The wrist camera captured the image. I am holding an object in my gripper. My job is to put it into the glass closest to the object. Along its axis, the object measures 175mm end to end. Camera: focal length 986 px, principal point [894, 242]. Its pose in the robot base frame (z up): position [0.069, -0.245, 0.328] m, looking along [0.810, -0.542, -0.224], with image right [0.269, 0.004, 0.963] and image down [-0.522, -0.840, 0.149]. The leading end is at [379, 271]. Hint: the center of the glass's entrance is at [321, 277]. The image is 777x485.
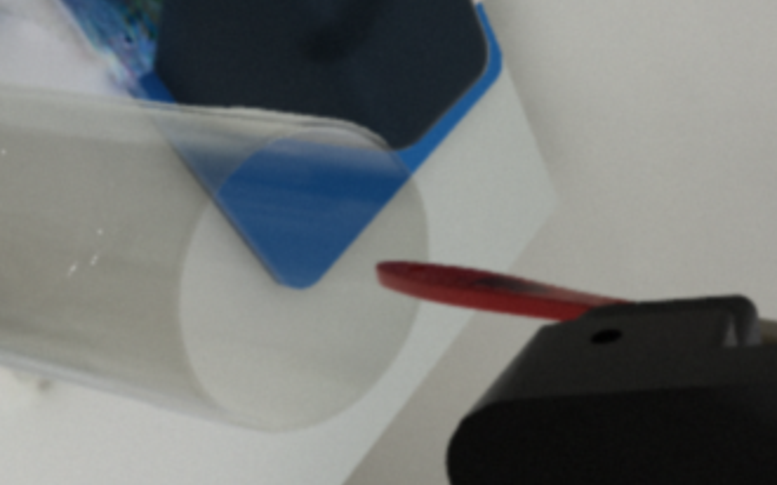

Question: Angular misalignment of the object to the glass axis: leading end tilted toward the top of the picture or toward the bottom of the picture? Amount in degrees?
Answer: 0°
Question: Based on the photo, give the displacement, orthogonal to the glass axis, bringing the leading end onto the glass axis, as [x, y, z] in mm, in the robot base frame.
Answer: [6.8, -11.4, 0.0]
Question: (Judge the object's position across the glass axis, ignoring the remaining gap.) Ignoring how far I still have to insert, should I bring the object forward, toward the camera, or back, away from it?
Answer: I should bring it back.
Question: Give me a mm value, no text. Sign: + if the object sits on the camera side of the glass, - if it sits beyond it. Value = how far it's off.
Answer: 12.7
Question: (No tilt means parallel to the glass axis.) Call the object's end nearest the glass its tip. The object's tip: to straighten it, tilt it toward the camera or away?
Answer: Toward, by 14°.
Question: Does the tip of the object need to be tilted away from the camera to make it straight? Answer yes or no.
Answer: no
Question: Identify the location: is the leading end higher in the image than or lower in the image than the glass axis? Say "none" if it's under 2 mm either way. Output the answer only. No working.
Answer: Higher
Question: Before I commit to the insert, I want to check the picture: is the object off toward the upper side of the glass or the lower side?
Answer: It's off toward the upper side in the picture.
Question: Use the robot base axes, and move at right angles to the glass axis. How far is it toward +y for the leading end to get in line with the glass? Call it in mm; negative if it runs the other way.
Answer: -11.4
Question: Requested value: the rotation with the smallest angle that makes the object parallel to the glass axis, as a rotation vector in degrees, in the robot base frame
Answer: [10, 11, 0]
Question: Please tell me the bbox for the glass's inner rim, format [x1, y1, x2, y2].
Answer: [182, 129, 425, 425]
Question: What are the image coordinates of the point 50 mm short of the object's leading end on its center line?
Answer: [524, 298]
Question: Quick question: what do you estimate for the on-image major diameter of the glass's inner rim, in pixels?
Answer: 307 px
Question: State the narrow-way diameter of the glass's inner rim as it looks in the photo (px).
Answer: 231 px
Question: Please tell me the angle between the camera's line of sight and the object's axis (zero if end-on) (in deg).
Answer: 36°
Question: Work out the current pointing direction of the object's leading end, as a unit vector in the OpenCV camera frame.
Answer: [-0.88, -0.10, 0.46]
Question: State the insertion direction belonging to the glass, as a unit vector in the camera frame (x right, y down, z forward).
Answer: [-0.96, -0.15, 0.22]
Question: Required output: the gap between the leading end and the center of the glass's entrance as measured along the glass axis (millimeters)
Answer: 27.7 mm
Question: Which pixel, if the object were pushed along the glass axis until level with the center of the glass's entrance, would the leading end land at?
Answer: [286, 254]
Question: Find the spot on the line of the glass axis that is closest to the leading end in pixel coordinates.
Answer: [410, 293]
